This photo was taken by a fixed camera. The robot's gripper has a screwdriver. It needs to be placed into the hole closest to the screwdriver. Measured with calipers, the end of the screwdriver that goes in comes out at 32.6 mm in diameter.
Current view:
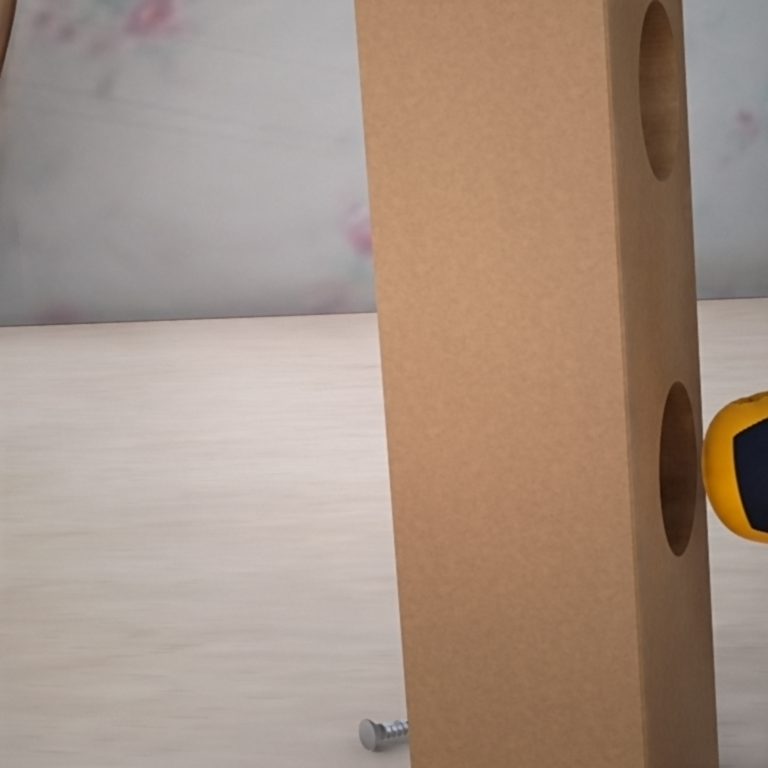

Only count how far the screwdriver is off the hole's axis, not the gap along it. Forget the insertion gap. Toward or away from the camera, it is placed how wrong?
Too much toward the camera

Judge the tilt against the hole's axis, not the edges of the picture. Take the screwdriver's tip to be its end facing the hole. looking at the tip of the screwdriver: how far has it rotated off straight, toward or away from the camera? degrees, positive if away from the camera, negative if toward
+9°

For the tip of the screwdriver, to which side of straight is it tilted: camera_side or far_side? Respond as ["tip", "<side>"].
["tip", "far_side"]

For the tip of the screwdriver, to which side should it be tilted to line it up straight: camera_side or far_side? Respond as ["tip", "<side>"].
["tip", "camera_side"]

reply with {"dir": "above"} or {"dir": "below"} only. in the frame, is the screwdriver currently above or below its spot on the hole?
{"dir": "below"}

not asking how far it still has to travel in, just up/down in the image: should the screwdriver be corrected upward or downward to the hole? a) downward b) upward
b

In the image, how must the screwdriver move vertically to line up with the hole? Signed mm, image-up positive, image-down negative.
+1 mm

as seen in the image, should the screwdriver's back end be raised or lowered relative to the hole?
it should be lowered.

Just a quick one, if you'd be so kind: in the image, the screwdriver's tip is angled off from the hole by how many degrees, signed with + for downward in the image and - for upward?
+7°

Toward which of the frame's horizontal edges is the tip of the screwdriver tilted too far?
Toward the bottom edge
